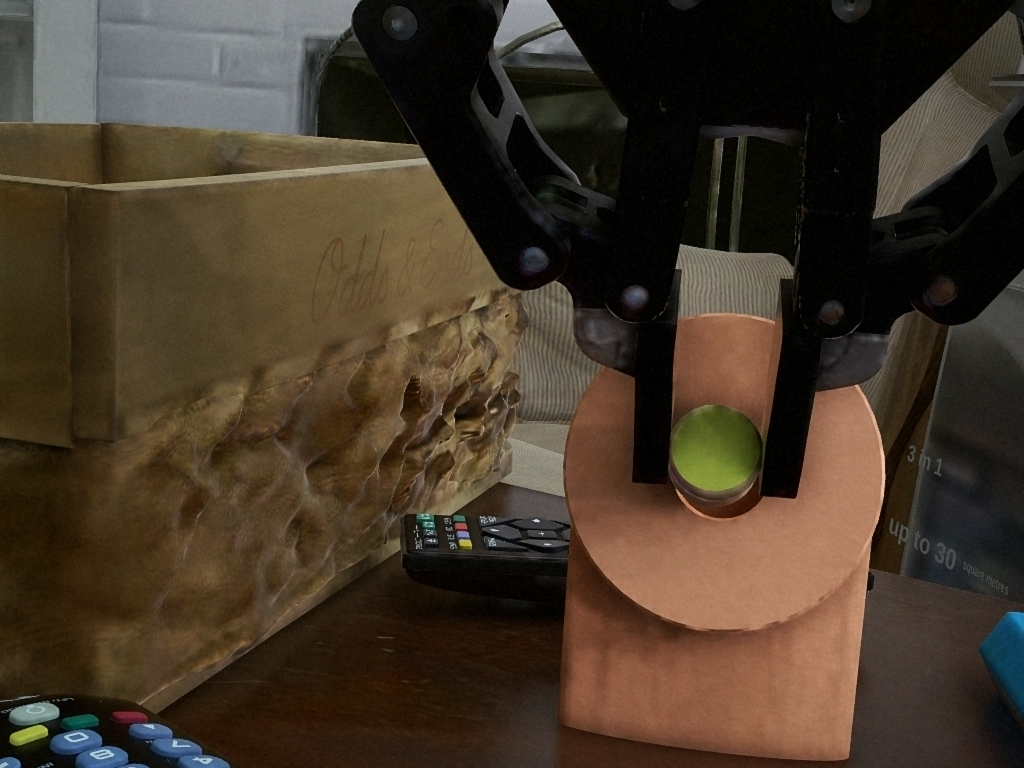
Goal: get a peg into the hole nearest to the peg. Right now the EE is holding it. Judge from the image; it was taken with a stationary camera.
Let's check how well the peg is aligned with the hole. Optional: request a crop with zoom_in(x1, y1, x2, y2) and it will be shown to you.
zoom_in(600, 380, 820, 600)
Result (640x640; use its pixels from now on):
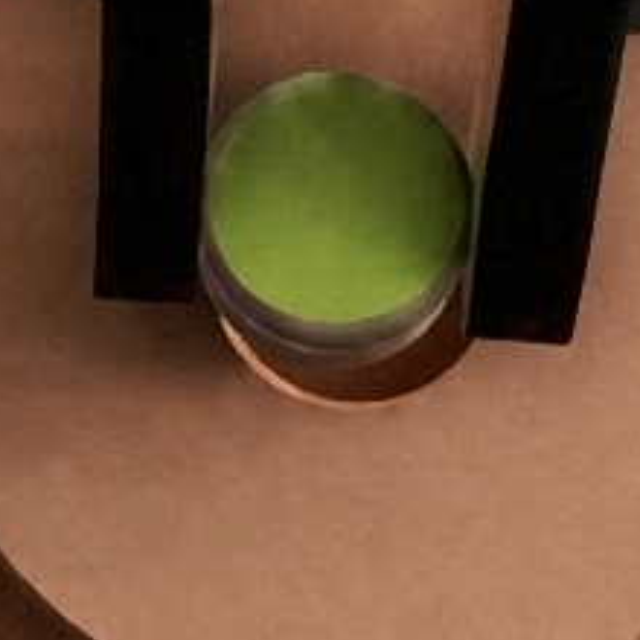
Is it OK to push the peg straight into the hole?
Not yet. Tilt the peg's rear end 4 degrees left and 7 degrees down in the image, pivoting on its leading end. Shift the peg 1.6 mm right and 2.0 mm down in the image. Then guide it straight in.
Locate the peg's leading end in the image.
(327, 239)
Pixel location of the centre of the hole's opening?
(353, 267)
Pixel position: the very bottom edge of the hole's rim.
(353, 410)
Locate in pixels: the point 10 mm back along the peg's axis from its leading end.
(331, 223)
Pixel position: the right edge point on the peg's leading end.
(461, 240)
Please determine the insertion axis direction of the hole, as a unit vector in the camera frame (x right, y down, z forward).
[0.16, 0.04, 0.99]
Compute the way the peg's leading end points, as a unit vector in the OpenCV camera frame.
[0.10, 0.16, 0.98]
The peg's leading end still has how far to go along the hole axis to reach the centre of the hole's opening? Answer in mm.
Unclear when looking along the axis: probably 0 to 19 mm. A side view would help.
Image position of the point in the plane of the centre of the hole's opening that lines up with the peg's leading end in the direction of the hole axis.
(329, 239)
